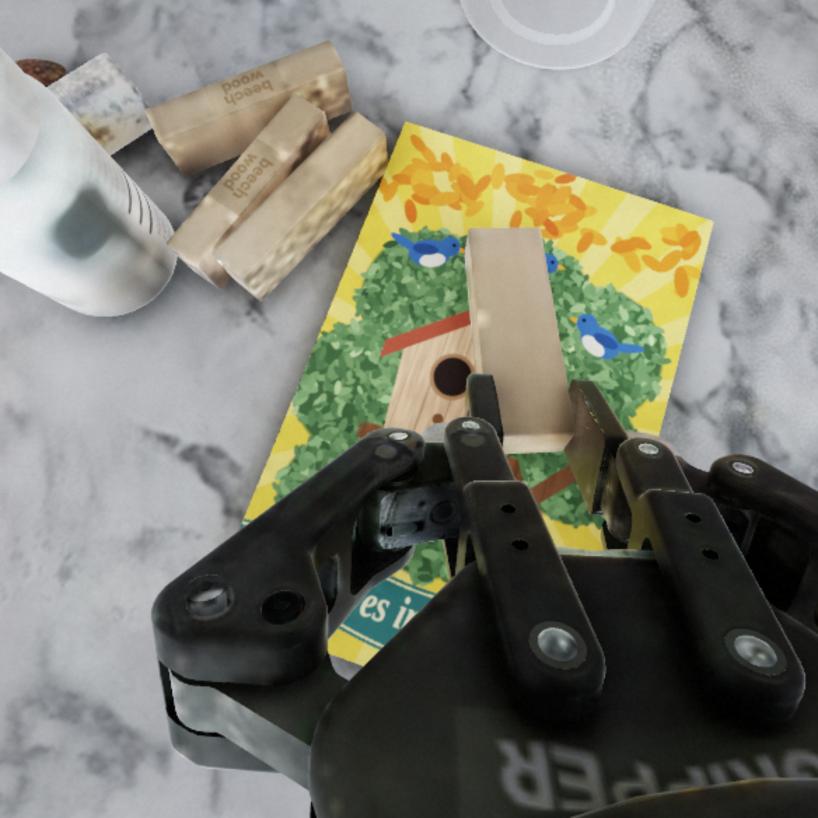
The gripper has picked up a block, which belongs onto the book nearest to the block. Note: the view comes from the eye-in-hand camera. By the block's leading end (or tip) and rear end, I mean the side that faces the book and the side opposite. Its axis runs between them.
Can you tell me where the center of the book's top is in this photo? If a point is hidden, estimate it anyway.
[482, 398]
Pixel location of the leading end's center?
[509, 346]
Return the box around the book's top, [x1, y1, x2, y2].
[204, 119, 715, 746]
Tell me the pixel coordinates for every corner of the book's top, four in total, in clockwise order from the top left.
[405, 119], [715, 220], [579, 746], [204, 609]
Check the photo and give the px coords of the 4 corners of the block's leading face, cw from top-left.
[463, 255], [531, 255], [563, 452], [482, 455]
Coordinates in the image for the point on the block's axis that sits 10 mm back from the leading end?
[514, 330]
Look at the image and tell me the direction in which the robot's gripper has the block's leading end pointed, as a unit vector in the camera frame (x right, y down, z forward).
[-0.07, 0.46, 0.89]
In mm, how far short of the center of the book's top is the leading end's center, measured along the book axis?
Unclear from nearly end-on: probably 3 to 25 mm. A side view would settle it.
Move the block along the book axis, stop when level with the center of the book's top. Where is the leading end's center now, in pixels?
[500, 361]
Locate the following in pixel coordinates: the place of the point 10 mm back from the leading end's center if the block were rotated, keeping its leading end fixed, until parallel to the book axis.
[513, 337]
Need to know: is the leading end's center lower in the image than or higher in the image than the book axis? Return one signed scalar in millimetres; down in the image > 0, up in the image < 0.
-13.6
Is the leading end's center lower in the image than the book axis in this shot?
no
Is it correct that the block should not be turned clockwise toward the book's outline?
No
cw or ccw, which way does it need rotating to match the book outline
cw
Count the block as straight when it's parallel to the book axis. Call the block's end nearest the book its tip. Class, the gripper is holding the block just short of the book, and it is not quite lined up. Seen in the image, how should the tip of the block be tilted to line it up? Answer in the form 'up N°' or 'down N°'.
up 14.8°
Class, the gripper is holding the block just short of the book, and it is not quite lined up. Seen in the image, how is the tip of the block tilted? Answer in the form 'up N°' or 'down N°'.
down 14.8°
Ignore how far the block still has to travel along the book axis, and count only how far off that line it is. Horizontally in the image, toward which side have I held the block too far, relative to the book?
The right.
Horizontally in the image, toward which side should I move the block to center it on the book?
The left.
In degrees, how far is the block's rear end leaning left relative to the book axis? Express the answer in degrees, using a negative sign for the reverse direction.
-2.0
